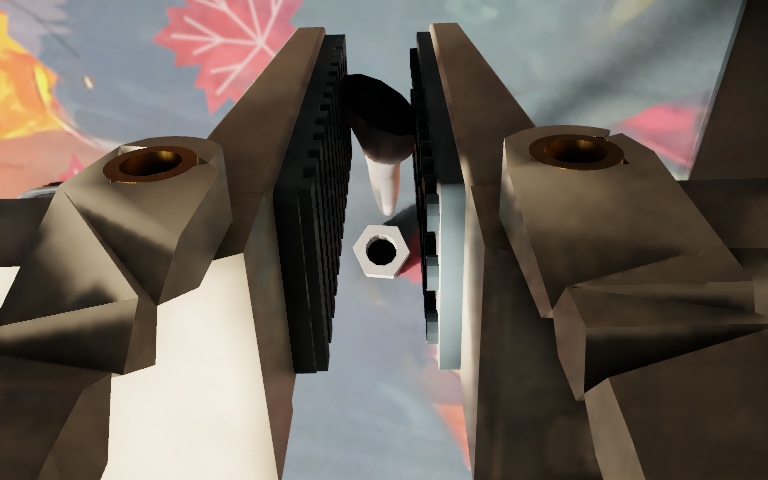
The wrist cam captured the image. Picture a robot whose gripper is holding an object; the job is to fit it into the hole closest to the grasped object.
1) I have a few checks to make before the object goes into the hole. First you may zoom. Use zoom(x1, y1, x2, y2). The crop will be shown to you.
zoom(300, 130, 470, 300)
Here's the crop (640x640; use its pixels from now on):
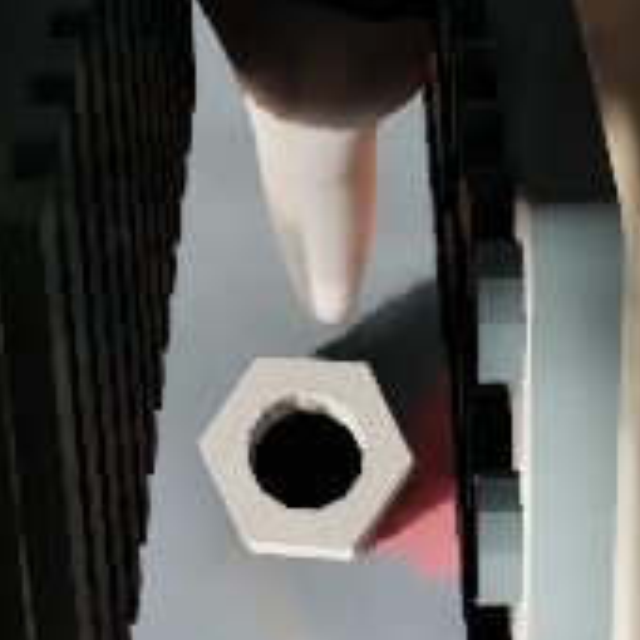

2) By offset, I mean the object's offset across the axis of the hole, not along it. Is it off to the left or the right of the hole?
right

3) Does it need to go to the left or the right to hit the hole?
left

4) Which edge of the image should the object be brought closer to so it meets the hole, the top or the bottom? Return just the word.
bottom

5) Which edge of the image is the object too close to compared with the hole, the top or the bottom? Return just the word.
top
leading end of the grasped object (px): (329, 297)
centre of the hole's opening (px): (306, 451)
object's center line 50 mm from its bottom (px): (319, 173)
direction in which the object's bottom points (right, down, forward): [0.02, 0.09, 1.00]

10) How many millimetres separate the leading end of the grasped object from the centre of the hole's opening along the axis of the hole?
Hard to tell from nearly end-on: roughly 16 to 37 mm. A side view would settle it.
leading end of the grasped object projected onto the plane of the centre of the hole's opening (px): (330, 328)
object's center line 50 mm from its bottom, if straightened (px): (326, 169)
